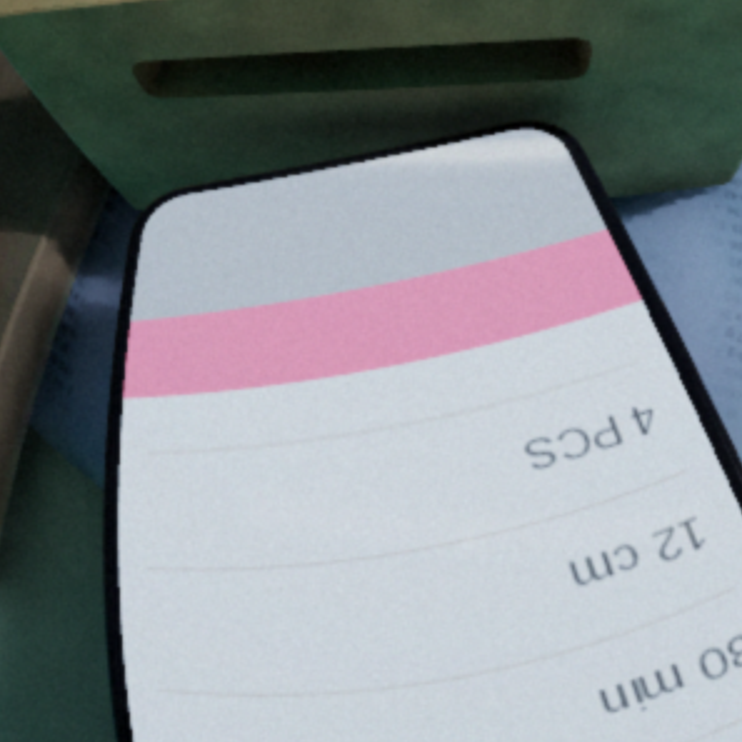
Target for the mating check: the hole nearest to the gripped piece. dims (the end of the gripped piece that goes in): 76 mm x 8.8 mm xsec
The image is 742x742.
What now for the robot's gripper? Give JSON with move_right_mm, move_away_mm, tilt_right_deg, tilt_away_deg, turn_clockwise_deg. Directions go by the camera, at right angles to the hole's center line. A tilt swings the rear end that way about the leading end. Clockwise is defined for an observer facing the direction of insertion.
{"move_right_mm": -1.7, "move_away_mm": -14.1, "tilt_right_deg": -8, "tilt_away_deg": 14, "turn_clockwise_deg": 0}
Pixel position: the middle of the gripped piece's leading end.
(350, 168)
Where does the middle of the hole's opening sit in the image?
(348, 71)
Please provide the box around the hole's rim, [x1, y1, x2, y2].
[132, 38, 592, 97]
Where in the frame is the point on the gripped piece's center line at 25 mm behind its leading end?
(367, 292)
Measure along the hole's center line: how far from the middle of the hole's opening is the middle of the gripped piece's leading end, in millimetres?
10 mm
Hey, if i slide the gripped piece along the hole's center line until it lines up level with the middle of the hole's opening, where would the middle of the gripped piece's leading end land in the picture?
(354, 122)
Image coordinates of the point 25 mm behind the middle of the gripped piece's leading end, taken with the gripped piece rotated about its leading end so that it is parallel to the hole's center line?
(340, 310)
